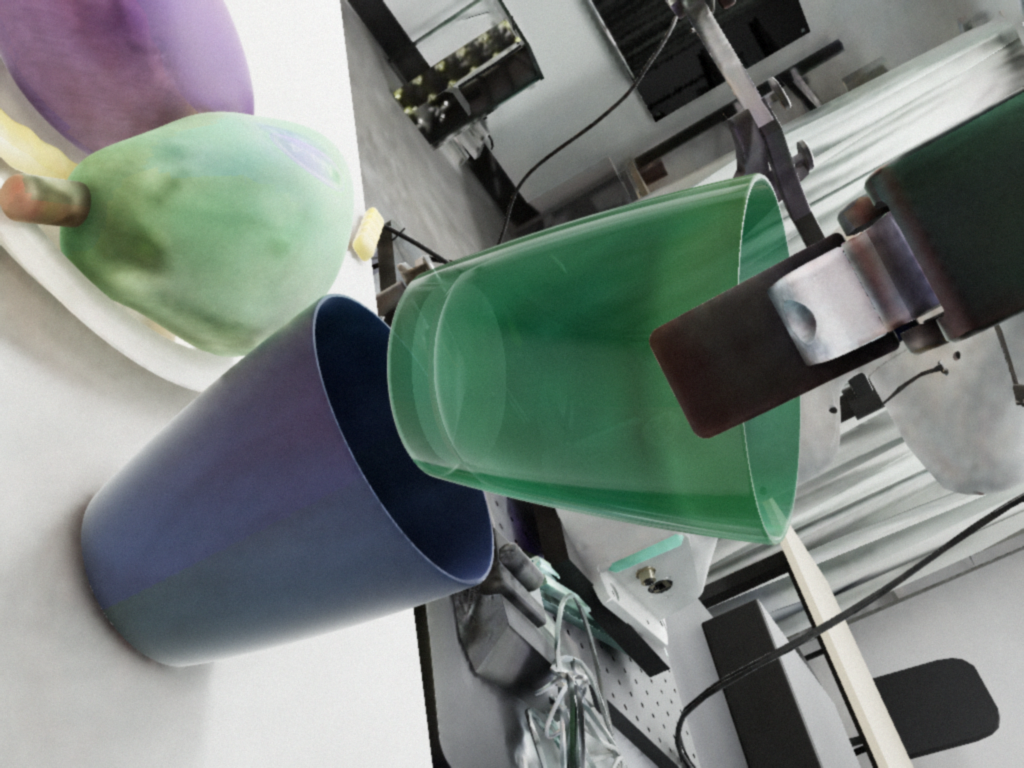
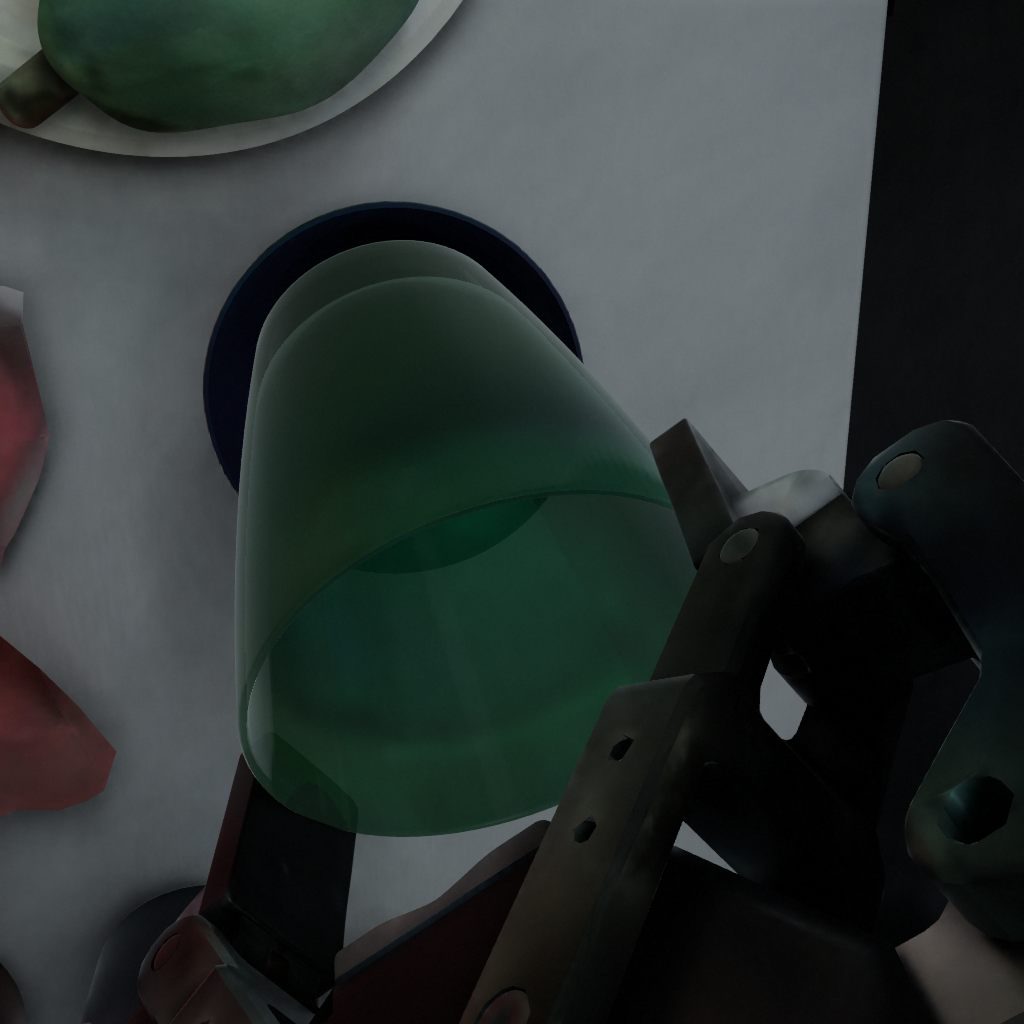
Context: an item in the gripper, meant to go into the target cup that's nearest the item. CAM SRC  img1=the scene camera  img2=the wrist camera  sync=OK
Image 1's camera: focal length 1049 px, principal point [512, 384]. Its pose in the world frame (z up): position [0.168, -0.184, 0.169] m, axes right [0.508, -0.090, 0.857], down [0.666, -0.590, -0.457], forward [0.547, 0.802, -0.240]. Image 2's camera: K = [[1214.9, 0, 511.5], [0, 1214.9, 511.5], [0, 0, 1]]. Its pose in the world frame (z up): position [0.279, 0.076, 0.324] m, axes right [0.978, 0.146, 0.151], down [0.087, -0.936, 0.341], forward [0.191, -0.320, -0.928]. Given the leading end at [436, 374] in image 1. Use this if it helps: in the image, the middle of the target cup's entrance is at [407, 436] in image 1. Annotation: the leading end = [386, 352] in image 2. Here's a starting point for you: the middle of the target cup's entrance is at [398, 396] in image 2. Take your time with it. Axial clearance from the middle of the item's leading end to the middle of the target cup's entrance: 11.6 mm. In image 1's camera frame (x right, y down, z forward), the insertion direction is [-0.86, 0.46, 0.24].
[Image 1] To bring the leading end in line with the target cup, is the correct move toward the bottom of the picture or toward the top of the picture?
Down
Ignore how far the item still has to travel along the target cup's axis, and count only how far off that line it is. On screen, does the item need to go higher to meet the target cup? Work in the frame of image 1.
No
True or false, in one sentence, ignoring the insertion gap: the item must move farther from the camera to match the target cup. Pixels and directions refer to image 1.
False, it must not move farther from the camera.
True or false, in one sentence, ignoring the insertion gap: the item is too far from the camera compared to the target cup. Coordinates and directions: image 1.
True, it is too far from the camera.
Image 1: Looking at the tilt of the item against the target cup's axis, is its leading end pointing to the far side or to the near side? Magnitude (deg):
Far side, 12°
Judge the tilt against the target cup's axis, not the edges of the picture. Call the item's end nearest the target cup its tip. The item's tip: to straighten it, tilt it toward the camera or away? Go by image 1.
Toward, by 12°.
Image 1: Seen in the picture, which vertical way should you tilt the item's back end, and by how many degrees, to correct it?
Up, 23°
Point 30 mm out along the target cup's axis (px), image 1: [514, 379]
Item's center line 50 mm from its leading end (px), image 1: [632, 365]
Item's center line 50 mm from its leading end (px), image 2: [456, 530]
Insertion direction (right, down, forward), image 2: [-0.15, -0.34, 0.93]
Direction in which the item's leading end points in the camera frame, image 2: [-0.30, -0.68, 0.67]
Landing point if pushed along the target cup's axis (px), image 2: [383, 339]
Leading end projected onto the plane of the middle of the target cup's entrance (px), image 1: [397, 395]
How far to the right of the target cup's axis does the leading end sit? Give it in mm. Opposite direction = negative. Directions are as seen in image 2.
-2.8
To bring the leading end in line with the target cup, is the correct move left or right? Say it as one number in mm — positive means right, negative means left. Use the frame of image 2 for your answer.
2.8
